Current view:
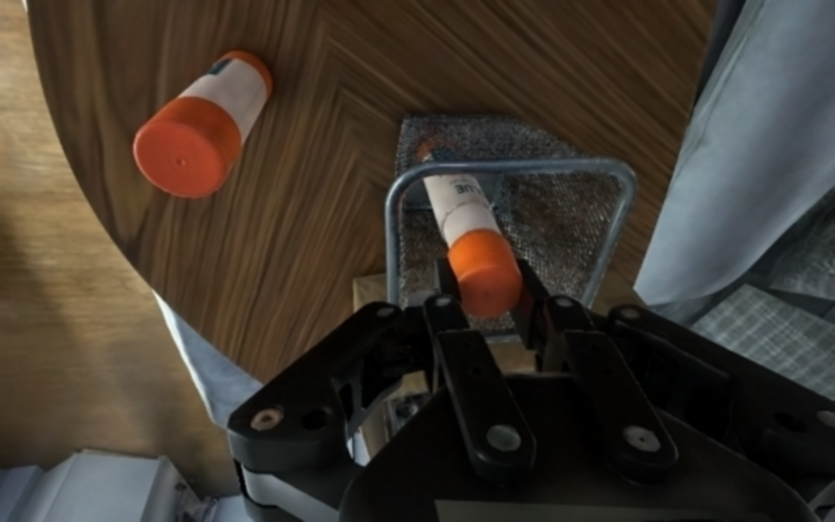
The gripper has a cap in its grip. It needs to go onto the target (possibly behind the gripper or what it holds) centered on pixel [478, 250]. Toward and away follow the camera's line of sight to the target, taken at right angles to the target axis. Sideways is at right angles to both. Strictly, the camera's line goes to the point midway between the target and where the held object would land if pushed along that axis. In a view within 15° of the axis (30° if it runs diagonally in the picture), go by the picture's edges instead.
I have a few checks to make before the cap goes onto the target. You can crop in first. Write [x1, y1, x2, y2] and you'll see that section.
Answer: [390, 180, 530, 320]
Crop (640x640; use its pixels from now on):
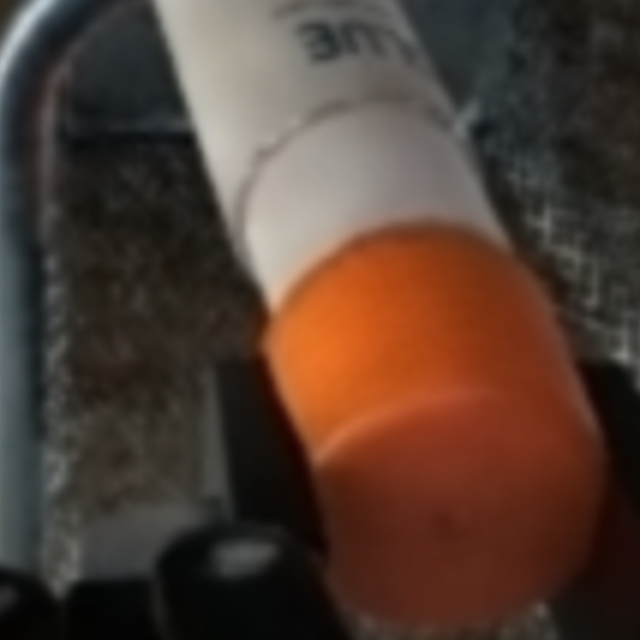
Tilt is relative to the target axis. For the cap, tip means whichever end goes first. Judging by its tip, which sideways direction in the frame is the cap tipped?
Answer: Right
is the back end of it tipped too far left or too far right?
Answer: left
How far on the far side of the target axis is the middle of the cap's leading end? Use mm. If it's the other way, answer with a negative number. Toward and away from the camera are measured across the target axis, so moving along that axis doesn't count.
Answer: 0
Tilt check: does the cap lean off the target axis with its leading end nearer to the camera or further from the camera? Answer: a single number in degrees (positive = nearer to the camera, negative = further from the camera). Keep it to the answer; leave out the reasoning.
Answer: -6
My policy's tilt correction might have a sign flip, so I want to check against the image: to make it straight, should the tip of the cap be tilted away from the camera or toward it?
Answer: The tip should be tilted toward the camera.
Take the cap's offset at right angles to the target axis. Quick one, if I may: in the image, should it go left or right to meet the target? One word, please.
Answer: right
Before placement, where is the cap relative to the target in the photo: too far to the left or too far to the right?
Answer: It's too far to the left.
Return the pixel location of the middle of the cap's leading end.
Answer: (407, 352)
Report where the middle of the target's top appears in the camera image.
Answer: (406, 321)
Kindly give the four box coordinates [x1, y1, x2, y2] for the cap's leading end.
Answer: [261, 226, 554, 466]
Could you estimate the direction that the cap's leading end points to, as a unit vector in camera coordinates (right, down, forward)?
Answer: [-0.02, -0.58, 0.81]
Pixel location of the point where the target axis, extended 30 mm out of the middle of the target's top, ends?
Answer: (501, 540)
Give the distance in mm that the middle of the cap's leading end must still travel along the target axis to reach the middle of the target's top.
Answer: 4 mm
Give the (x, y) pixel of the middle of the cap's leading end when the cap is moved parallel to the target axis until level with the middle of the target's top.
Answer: (397, 328)
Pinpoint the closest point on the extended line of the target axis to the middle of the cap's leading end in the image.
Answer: (416, 345)
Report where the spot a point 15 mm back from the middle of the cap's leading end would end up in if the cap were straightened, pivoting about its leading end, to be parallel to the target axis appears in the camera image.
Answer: (453, 457)
